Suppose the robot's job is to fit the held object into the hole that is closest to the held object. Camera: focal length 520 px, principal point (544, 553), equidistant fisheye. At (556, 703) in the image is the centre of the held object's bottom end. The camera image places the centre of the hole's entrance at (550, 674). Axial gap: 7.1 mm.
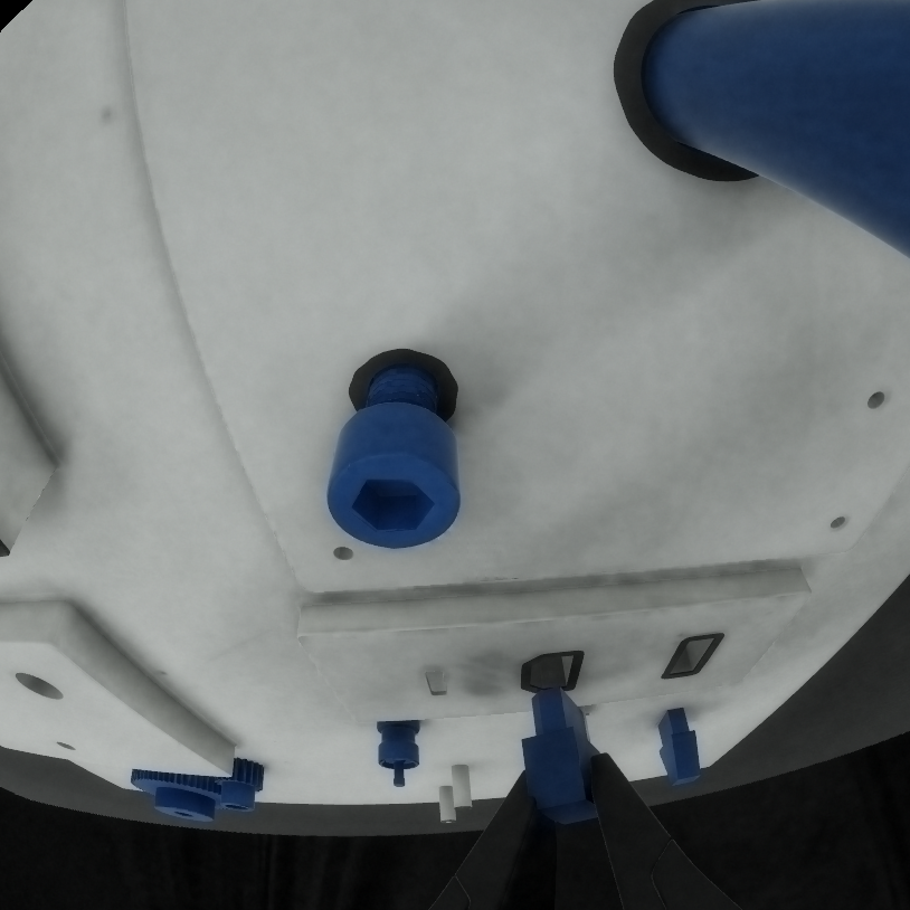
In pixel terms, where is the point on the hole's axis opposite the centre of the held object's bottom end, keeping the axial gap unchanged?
(554, 701)

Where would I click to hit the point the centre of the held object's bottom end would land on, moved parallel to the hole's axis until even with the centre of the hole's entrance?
(552, 677)

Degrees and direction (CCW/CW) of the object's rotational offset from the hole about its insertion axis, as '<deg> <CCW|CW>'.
22 CCW

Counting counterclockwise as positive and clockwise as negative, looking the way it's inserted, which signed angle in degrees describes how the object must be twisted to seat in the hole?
-22°

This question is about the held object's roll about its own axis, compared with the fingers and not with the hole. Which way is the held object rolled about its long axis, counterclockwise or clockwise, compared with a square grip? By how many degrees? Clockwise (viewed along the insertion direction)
counterclockwise, 7°

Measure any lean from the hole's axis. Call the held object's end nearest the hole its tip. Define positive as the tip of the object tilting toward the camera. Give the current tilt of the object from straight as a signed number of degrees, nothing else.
-3

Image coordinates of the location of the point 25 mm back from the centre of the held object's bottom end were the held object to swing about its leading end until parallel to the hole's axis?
(572, 804)

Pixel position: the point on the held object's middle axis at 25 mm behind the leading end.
(572, 803)
